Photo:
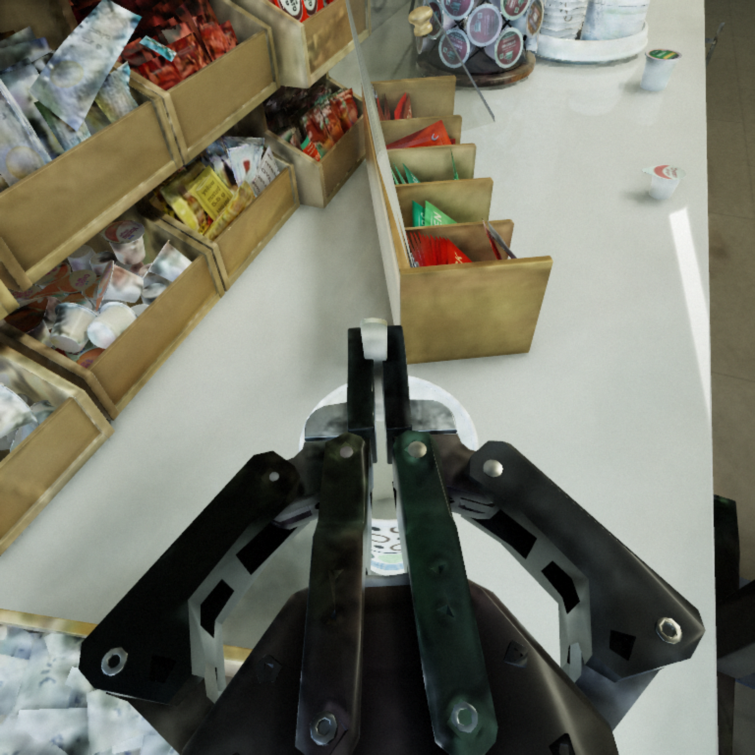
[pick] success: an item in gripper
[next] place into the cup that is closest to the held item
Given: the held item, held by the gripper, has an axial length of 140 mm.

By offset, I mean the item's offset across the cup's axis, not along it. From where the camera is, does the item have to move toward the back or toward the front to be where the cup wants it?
front
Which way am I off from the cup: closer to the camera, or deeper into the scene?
Deeper into the scene.
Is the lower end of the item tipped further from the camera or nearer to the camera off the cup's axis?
further
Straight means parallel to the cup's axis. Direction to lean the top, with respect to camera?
Away from the camera.
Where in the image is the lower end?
(379, 419)
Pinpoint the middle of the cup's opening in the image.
(388, 440)
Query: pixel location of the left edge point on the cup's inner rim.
(303, 444)
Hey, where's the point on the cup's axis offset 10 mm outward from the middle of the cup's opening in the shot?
(387, 428)
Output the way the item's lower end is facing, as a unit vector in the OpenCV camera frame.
[0.01, 0.24, 0.97]
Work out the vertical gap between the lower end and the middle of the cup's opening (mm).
3
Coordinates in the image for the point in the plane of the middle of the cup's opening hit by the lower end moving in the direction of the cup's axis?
(379, 423)
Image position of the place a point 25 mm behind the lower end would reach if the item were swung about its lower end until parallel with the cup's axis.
(377, 387)
